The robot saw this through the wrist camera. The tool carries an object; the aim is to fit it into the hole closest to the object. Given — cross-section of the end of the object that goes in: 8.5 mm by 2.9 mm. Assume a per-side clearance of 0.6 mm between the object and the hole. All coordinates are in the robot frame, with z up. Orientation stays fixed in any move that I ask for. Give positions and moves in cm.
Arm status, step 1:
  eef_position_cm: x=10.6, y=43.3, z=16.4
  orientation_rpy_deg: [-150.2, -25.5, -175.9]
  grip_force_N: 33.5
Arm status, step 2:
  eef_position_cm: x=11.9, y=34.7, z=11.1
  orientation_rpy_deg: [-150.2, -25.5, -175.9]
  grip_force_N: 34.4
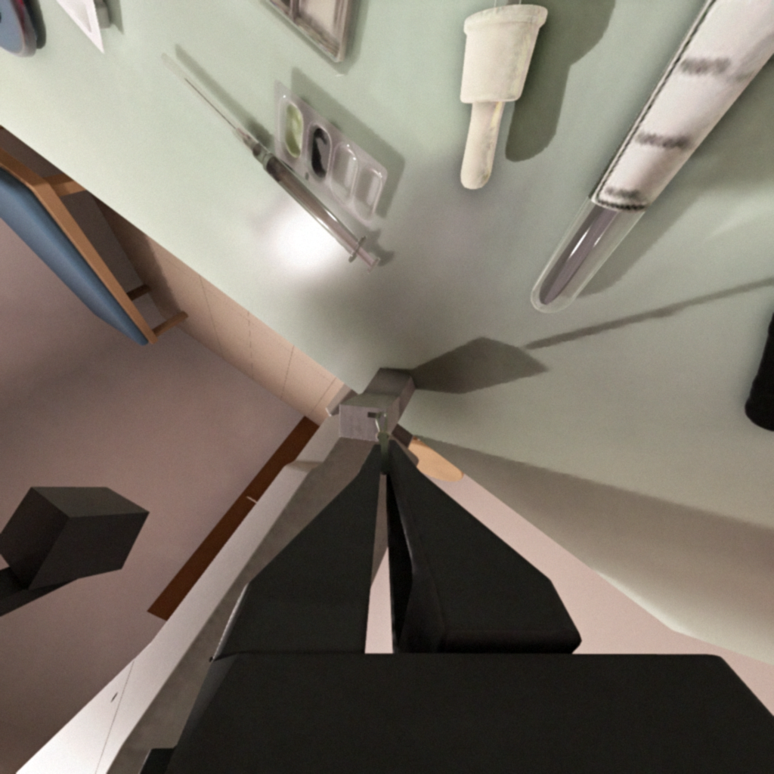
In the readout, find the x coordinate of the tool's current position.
11.9 cm
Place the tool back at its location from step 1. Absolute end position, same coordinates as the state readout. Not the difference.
x=10.6, y=43.3, z=16.4
